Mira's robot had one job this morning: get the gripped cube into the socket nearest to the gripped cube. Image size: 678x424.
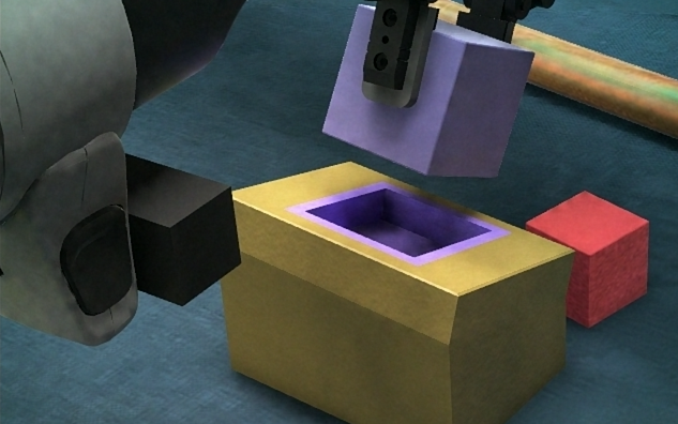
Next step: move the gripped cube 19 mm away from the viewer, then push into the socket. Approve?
Not yet. That move goes the wrong way. Tilt the gripped cube's tail end 7° to the left and 8° toward the viewer, pivoting on its leading end. Move the gripped cube 19 mm toward the viewer. Then slide it straight in.
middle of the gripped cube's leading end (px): (410, 155)
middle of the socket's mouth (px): (399, 221)
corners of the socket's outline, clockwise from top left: (304, 211), (385, 188), (492, 230), (414, 257)
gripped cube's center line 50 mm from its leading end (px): (447, 28)
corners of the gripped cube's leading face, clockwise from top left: (320, 132), (395, 136), (497, 178), (426, 176)
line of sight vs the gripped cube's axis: 81°
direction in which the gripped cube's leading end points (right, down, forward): [-0.27, 0.94, 0.20]
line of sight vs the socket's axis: 70°
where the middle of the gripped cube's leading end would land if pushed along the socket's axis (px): (401, 204)
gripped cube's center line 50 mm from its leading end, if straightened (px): (432, 28)
